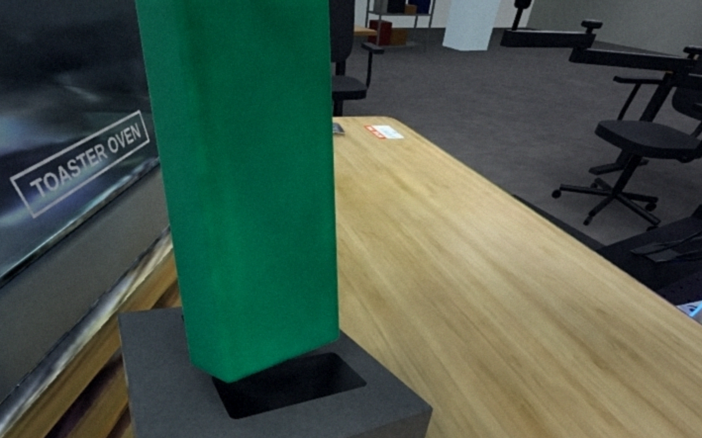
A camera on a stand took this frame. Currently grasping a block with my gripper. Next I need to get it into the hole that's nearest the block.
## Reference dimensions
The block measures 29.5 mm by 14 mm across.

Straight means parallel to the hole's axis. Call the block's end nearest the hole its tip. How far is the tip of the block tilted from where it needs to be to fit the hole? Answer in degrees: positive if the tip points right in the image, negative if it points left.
+8°

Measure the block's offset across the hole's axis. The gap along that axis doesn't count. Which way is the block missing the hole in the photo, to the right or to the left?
It's missing it to the left.

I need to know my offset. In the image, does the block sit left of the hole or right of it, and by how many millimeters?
Left of it, 4.8 mm

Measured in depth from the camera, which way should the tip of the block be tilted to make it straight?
Away from the camera

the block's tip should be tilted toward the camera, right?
no

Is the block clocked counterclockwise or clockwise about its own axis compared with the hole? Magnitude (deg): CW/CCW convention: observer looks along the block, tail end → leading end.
Counterclockwise, 16 degrees

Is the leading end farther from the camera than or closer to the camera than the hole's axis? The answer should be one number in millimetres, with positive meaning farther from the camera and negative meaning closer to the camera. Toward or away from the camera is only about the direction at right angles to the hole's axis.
1.6

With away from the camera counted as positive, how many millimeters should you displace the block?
-1.6 mm

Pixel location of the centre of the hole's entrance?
[291, 380]

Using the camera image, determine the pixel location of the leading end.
[270, 352]

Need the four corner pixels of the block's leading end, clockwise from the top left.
[188, 366], [300, 328], [342, 340], [227, 387]

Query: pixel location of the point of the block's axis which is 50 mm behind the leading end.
[247, 83]

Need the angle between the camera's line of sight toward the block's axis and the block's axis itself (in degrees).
69 degrees

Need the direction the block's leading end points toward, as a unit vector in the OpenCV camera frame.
[0.04, 0.96, 0.28]

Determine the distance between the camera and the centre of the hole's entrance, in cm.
8.3 cm

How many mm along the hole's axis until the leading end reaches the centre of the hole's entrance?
5.7 mm

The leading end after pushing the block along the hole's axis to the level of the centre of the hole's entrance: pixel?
[269, 375]

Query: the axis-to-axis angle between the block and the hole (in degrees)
12 degrees
